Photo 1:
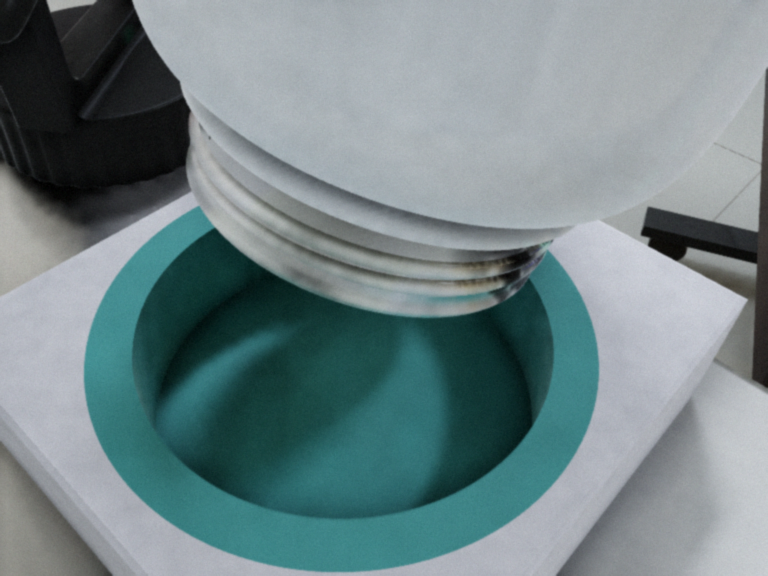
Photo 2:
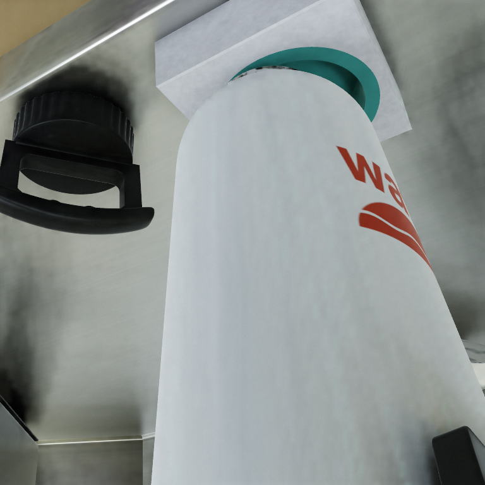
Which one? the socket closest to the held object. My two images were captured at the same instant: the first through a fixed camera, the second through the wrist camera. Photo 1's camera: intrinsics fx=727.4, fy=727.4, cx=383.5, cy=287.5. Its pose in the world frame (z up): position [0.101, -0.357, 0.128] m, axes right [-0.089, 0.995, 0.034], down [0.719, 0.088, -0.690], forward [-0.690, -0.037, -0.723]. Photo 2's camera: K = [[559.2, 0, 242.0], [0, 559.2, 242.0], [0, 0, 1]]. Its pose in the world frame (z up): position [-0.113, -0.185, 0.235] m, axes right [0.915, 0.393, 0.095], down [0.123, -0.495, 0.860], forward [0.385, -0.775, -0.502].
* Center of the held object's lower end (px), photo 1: [366, 199]
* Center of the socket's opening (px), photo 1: [345, 324]
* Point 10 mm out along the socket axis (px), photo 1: [345, 284]
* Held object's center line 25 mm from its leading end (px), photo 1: [411, 69]
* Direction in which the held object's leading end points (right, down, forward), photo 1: [-0.30, 0.75, 0.59]
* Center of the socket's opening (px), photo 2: [296, 113]
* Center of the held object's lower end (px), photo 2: [270, 124]
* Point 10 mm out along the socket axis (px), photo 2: [299, 128]
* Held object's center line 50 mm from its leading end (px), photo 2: [279, 184]
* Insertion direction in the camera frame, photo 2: [-0.10, -0.86, 0.50]
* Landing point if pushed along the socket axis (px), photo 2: [267, 104]
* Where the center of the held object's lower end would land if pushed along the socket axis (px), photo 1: [365, 254]
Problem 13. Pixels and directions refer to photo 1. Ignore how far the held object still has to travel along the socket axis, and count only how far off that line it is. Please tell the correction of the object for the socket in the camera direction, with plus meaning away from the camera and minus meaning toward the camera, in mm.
-17.5 mm
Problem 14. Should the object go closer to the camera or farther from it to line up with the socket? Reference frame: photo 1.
Closer
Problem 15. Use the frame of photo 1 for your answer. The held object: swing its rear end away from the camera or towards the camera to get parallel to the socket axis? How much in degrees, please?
Towards, 8.0°
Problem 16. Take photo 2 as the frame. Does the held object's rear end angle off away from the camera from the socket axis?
No
